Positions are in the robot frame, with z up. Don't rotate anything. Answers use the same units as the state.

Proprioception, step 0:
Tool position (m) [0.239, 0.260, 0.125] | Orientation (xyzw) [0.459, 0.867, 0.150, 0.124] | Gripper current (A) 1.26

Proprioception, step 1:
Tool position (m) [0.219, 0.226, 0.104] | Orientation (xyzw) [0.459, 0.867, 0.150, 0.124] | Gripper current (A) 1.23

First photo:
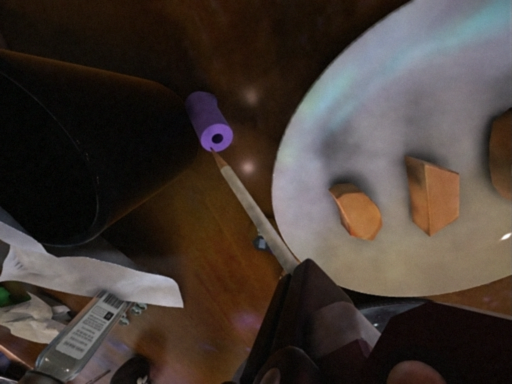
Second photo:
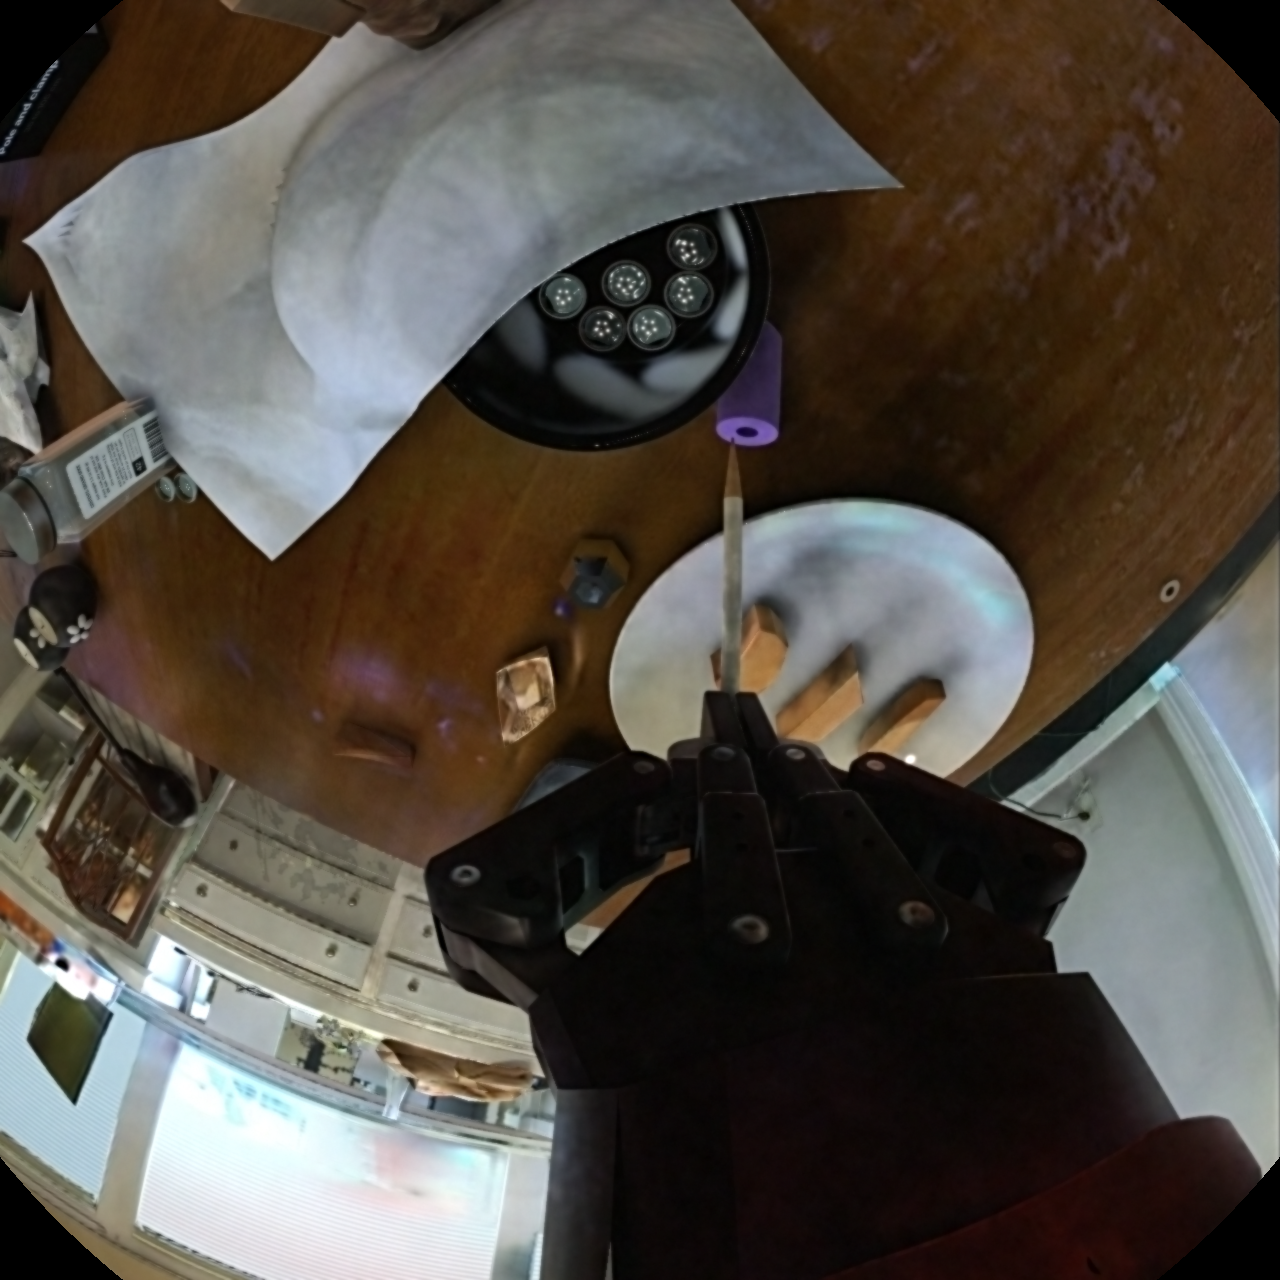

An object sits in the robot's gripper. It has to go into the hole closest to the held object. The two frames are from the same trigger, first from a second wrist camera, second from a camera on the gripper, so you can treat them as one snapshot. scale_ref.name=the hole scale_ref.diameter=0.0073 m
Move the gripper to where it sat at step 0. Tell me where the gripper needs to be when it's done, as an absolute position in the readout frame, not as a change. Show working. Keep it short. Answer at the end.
Now at [0.219, 0.226, 0.104]
Move by [0.020, 0.034, 0.021]
x: 0.219 + 0.020 = 0.239
y: 0.226 + 0.034 = 0.260
z: 0.104 + 0.021 = 0.125
Final answer: [0.239, 0.260, 0.125]
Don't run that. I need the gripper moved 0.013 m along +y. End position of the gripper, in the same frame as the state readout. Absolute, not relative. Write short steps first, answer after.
Now at [0.219, 0.226, 0.104]
Move by [0.000, 0.013, 0.000]
x: 0.219 + 0.000 = 0.219
y: 0.226 + 0.013 = 0.239
z: 0.104 + 0.000 = 0.104
Final answer: [0.219, 0.239, 0.104]
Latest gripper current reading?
1.23 A
